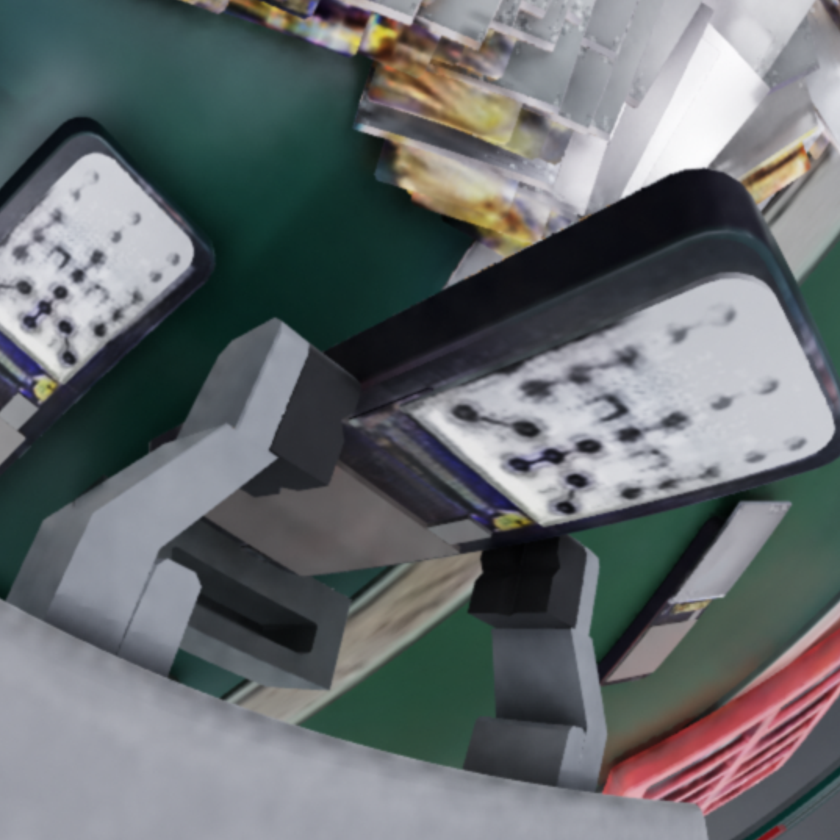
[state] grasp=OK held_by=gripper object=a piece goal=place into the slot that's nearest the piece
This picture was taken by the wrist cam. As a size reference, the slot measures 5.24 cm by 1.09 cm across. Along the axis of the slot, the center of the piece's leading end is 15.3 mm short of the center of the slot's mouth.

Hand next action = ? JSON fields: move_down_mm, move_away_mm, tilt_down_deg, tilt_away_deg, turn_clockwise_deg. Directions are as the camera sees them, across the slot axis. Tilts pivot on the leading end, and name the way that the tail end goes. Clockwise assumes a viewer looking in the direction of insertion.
{"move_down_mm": 23.5, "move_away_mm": 14.5, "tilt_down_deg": 0, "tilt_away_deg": 5, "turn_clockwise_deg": -2}
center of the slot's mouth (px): (245, 606)
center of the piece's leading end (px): (220, 516)
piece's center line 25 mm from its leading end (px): (280, 501)
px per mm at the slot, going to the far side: 3.0
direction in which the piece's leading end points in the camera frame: [-0.69, 0.35, 0.63]
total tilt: 5°
